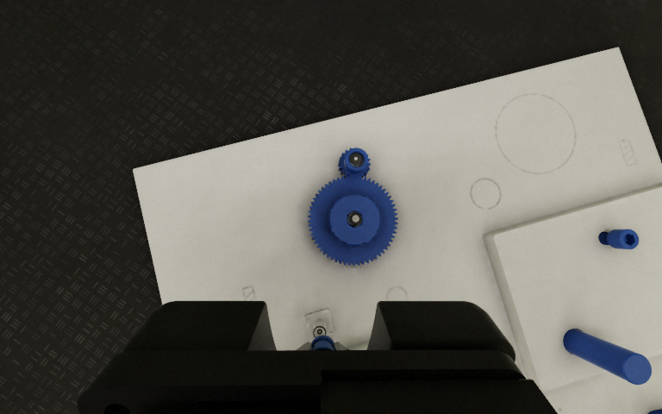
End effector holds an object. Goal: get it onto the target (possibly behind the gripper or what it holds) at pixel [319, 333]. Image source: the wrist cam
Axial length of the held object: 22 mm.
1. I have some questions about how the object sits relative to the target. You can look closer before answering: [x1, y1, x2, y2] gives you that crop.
[270, 300, 370, 400]
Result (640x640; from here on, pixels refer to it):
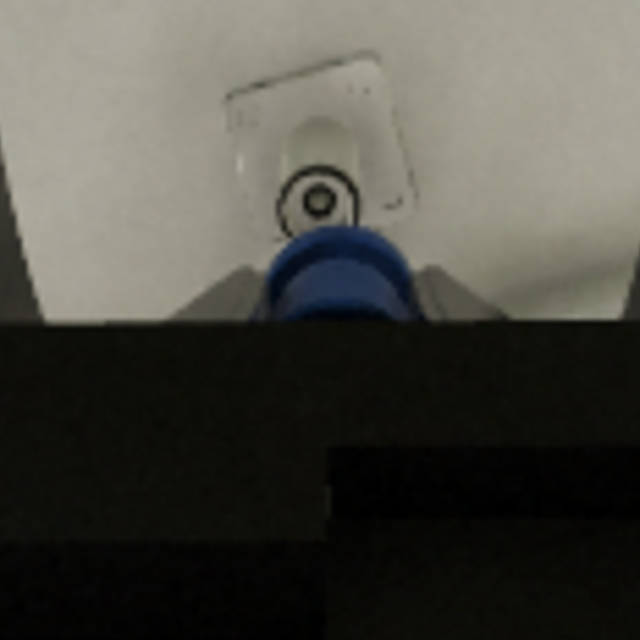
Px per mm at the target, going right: 10.1
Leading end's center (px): [339, 306]
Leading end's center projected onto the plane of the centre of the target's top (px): [338, 232]
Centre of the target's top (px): [319, 210]
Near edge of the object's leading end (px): [339, 220]
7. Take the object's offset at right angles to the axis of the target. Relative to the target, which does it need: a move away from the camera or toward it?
toward
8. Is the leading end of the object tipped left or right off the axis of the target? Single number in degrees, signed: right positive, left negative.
0
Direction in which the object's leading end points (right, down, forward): [-0.03, 0.10, 0.99]
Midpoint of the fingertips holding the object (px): [332, 311]
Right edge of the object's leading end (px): [421, 305]
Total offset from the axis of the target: 3 mm
